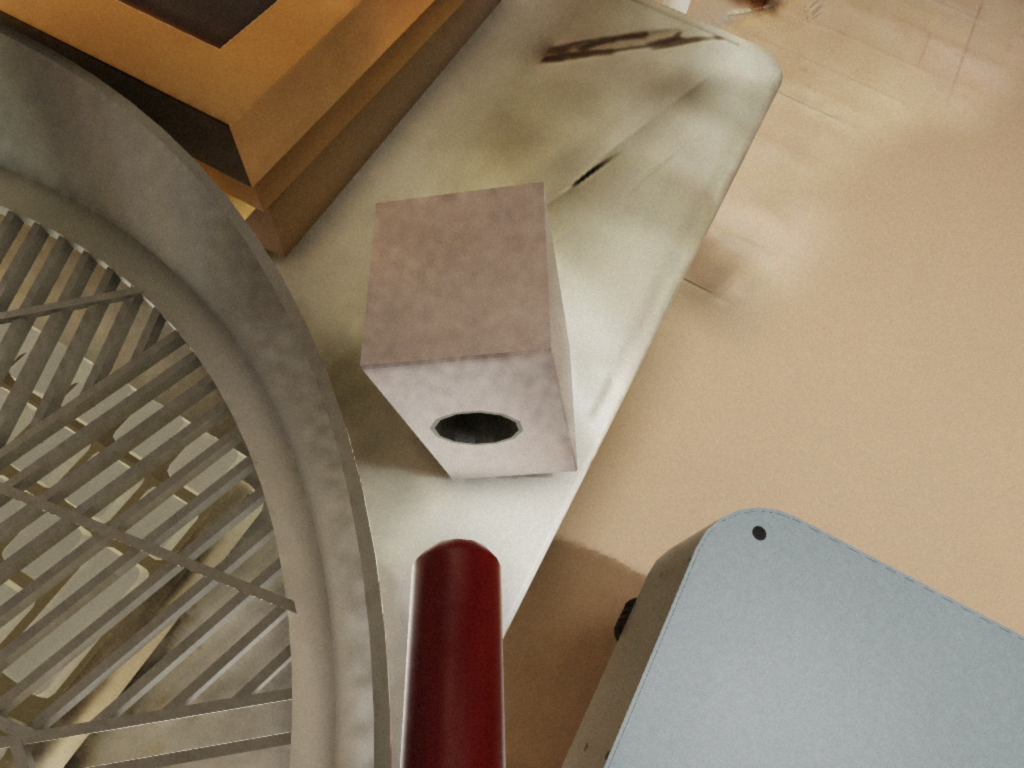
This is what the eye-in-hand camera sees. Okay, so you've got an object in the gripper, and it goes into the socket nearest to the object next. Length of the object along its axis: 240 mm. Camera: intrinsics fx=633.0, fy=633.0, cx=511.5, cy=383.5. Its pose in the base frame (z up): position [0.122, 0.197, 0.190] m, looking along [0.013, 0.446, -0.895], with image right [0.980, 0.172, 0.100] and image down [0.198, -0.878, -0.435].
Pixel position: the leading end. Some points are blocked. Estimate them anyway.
x=457, y=549
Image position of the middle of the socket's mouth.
x=476, y=429
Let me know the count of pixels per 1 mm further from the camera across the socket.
1.4
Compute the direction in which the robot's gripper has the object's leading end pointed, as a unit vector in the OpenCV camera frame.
[-0.03, -0.81, 0.58]
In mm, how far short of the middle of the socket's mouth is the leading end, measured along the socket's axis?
31 mm
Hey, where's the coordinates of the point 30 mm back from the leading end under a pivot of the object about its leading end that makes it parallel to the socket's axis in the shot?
x=454, y=688
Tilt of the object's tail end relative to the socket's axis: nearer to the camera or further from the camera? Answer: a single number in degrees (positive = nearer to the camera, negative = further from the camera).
+10
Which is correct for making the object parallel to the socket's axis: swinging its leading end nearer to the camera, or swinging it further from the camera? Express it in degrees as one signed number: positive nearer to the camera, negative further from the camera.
+10
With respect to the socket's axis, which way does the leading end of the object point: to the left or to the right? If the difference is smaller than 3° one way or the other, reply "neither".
neither
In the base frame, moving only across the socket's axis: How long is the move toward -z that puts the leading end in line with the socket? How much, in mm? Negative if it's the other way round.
-2
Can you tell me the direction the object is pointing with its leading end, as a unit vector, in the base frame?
[-0.19, 0.97, -0.17]
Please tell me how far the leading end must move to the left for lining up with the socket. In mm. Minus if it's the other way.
-4
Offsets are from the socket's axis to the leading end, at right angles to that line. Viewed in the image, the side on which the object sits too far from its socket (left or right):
Left
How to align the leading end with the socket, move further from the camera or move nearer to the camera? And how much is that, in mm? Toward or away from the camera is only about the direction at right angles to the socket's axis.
nearer, 2 mm
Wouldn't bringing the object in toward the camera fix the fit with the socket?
Yes
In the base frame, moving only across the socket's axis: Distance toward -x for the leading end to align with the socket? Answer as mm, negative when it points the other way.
-4
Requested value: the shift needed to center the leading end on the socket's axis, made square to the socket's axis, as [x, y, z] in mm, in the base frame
[4.4, 0.8, 1.7]
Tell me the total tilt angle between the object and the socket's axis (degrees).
10°
